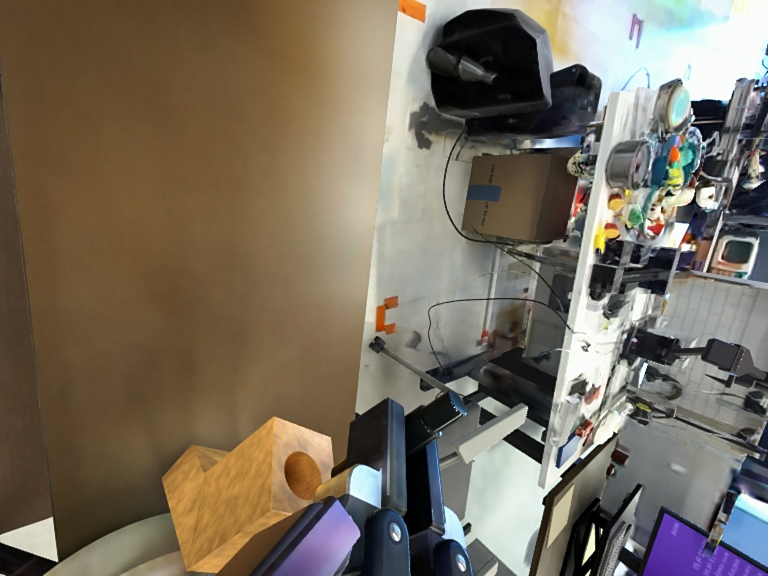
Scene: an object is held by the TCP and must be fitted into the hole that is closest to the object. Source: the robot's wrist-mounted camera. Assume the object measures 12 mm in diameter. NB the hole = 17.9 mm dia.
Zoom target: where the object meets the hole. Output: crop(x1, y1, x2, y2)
crop(250, 350, 470, 570)
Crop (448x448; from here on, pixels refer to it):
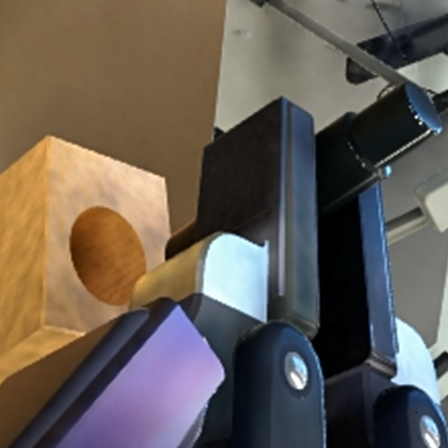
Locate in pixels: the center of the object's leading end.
[187, 265]
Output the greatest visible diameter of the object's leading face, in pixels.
69 px
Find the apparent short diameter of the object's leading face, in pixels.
43 px
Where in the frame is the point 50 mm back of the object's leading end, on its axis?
[393, 126]
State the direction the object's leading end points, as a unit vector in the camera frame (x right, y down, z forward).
[-0.72, 0.62, 0.31]
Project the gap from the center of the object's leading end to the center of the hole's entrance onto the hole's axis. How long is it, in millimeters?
7.3 mm
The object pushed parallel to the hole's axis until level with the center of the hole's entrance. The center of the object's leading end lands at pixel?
[161, 283]
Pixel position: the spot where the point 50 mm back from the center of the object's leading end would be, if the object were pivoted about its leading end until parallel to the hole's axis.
[394, 122]
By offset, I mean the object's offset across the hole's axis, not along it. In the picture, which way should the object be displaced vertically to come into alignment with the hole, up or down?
Up
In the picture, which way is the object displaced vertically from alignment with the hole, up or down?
Down
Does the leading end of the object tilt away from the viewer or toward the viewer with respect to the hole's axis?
Away
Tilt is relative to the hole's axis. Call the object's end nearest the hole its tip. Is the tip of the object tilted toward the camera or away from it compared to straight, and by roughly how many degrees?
Away from the camera, 2°
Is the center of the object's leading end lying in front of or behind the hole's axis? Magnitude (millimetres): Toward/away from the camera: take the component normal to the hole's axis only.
Behind, 8.4 mm
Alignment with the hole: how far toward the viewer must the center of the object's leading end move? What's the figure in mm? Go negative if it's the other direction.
8.4
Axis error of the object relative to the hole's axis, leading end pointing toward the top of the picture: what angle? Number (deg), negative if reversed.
0
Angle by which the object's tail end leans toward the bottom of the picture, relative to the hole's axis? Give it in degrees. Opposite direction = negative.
0
